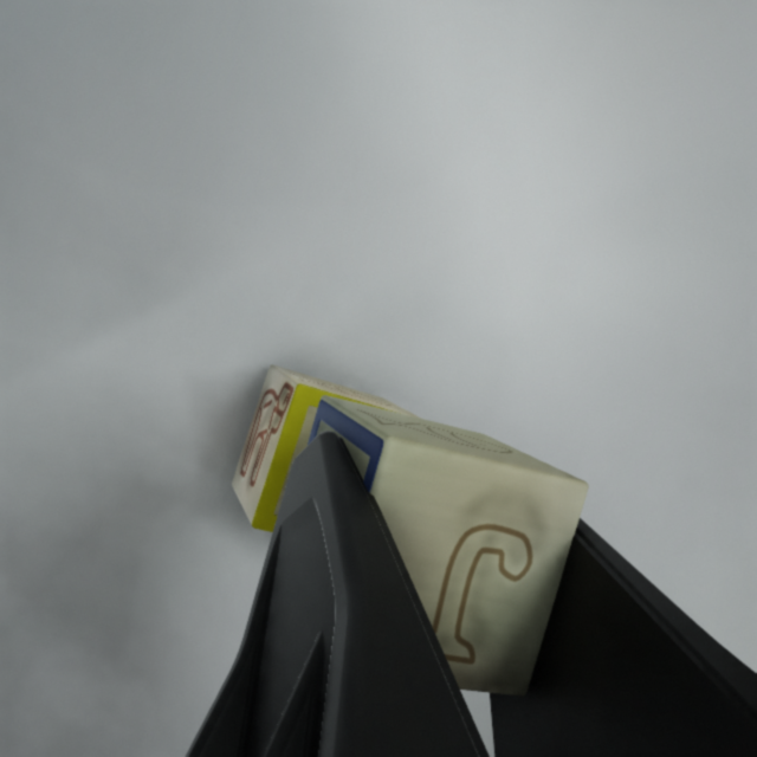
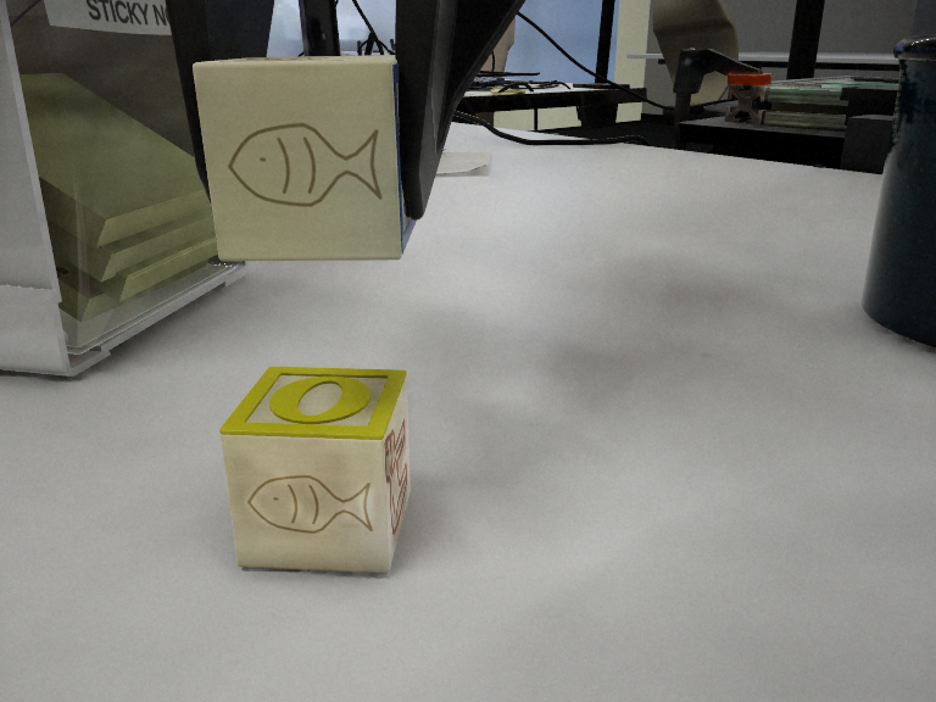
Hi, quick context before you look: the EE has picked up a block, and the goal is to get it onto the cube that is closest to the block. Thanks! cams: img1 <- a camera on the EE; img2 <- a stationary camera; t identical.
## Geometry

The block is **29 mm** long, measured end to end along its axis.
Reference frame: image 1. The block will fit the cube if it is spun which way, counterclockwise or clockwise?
clockwise
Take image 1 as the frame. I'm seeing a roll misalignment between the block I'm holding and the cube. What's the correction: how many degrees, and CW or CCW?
2° CW
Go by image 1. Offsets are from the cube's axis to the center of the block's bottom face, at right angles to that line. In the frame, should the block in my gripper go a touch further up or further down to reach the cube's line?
down
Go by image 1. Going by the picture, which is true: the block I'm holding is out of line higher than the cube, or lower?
higher
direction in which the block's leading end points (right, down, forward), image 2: [0.02, 0.93, 0.37]
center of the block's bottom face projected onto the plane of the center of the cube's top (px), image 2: (338, 404)
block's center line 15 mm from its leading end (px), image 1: (417, 535)
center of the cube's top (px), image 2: (320, 397)
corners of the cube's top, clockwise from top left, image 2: (268, 365), (407, 369), (383, 436), (217, 430)
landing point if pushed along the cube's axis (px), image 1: (329, 455)
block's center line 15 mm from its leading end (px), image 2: (320, 150)
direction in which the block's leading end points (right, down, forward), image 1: [-0.33, -0.15, 0.93]
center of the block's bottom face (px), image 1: (381, 503)
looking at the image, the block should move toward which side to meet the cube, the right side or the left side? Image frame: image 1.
the right side
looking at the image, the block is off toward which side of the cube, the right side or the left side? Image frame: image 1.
the left side
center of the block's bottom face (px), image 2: (327, 239)
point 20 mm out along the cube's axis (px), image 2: (312, 297)
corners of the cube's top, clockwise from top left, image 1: (297, 382), (433, 422), (387, 559), (250, 528)
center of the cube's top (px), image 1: (344, 474)
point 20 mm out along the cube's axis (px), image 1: (376, 504)
